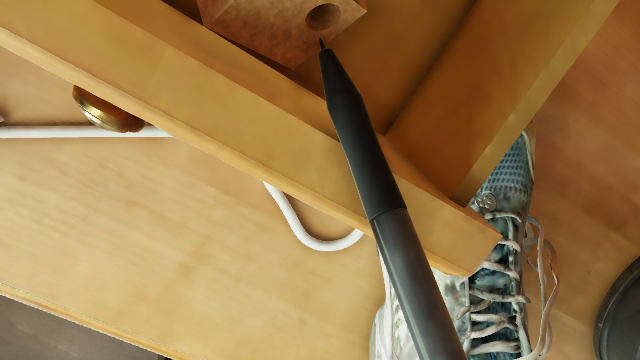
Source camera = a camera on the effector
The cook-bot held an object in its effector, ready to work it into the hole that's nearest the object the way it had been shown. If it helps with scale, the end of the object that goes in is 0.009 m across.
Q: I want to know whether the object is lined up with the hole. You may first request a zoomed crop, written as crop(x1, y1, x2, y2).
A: crop(230, 0, 390, 160)
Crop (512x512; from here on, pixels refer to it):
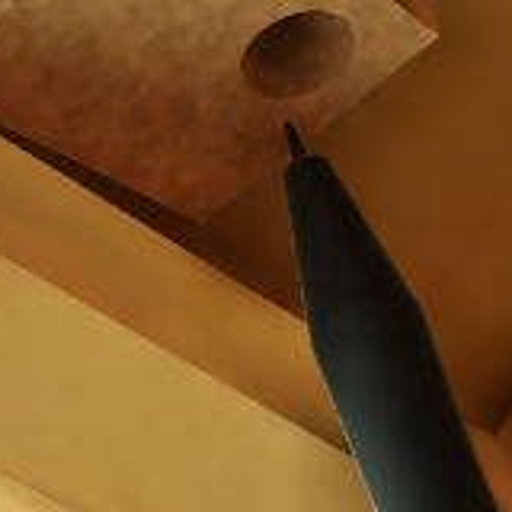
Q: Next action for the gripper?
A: Move the object 2.8 mm to the right and 2.2 mm toward the viewer. Then guide it straight in.
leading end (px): (286, 122)
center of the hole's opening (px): (298, 55)
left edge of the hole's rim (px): (241, 79)
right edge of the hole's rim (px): (354, 31)
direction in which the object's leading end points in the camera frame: [-0.31, -0.87, 0.38]
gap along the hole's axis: 3.8 mm
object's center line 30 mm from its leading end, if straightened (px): (409, 435)
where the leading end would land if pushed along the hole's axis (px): (272, 86)
